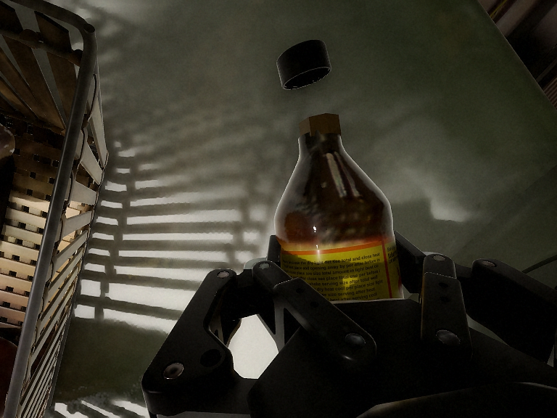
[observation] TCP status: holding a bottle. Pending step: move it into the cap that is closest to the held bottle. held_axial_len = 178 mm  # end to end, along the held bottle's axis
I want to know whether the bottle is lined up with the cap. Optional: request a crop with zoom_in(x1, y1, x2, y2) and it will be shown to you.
zoom_in(230, 20, 480, 270)
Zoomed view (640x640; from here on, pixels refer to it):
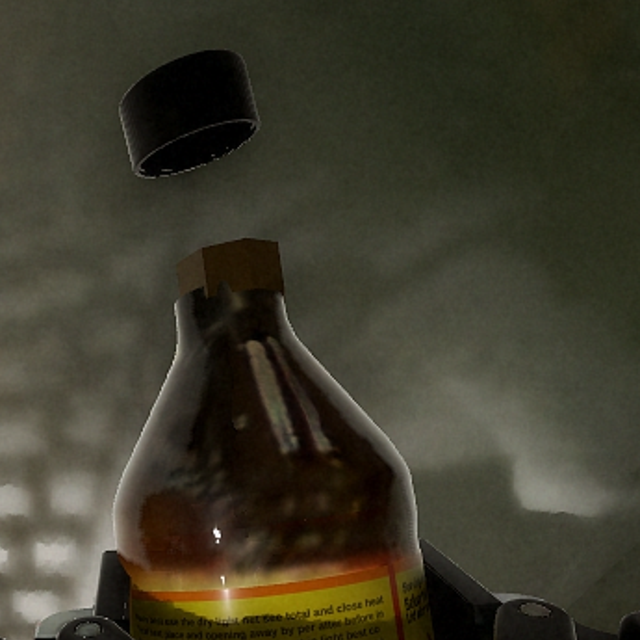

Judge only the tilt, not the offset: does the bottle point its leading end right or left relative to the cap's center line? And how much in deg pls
Right, 6°

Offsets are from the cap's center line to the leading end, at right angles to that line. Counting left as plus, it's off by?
-1 mm

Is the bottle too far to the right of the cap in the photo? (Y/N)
Y

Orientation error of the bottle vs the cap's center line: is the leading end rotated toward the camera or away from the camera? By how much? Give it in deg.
Away, 12°

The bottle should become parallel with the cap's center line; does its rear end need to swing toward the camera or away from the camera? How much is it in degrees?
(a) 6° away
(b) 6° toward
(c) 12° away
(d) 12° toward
c

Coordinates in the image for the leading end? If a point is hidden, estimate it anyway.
[227, 259]

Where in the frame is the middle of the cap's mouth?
[196, 149]

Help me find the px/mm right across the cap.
4.4

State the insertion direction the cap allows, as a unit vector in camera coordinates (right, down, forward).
[-0.28, -0.95, -0.15]

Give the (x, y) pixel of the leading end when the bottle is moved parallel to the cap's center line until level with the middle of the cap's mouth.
[199, 149]
